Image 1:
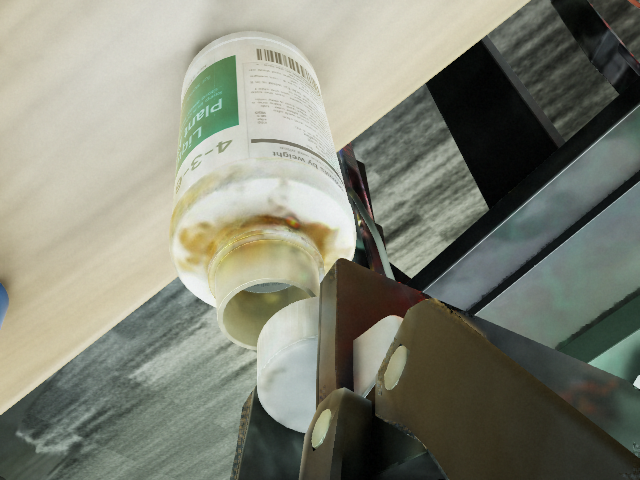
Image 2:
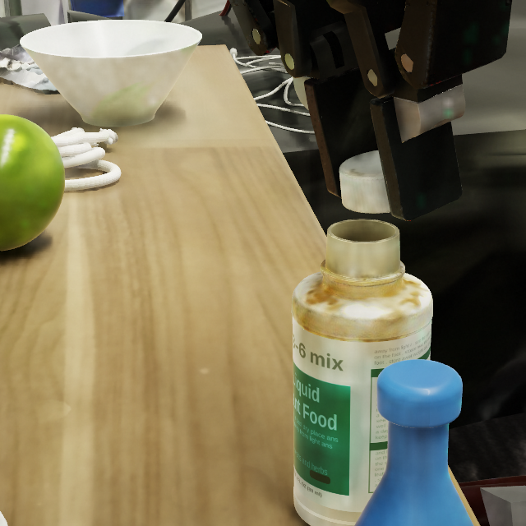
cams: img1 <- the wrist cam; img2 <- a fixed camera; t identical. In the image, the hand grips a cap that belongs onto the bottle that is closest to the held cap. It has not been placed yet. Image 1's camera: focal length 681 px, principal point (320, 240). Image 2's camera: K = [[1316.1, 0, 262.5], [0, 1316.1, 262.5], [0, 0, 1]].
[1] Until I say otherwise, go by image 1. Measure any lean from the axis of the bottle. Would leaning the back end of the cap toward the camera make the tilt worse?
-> Yes
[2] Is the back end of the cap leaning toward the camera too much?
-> Yes
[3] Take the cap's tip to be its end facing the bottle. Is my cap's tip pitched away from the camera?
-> Yes.
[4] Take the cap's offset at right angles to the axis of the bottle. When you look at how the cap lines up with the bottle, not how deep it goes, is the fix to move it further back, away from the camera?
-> No
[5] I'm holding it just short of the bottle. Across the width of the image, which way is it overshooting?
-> To the right.
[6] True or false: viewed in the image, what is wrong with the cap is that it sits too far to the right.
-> True
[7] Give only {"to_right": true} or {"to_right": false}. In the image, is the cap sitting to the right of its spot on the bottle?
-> {"to_right": true}
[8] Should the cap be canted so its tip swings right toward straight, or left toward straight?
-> Left
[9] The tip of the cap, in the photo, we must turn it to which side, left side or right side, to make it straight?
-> left
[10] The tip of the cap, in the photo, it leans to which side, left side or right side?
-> right
